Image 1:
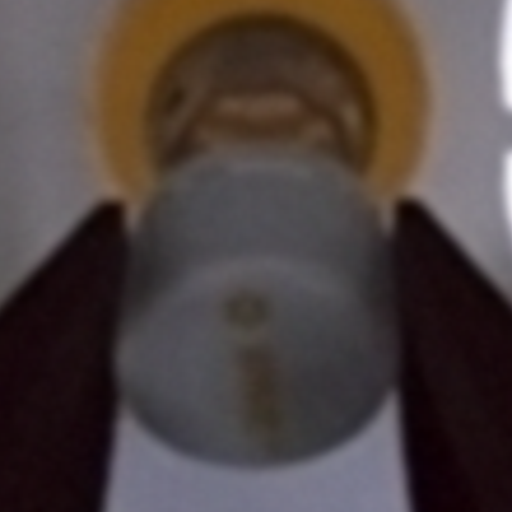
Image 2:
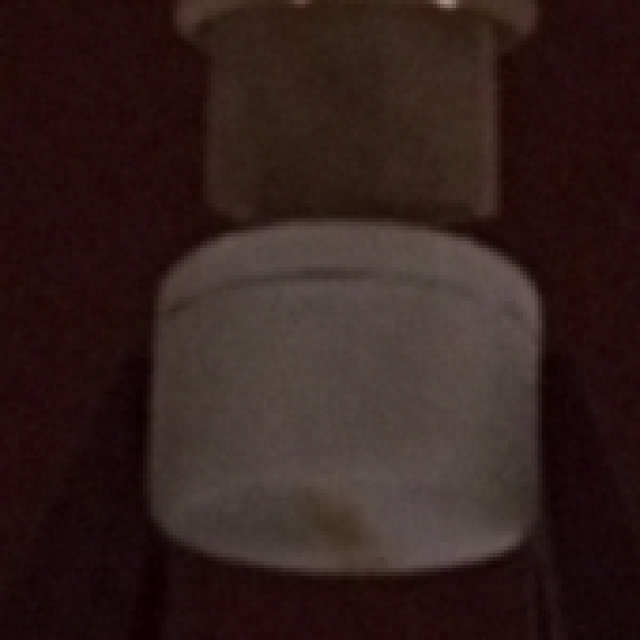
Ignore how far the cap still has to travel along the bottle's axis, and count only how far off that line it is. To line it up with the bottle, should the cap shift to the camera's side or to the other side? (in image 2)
the other side
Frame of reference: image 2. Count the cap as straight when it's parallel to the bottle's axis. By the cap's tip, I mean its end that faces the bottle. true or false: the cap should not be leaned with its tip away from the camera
true
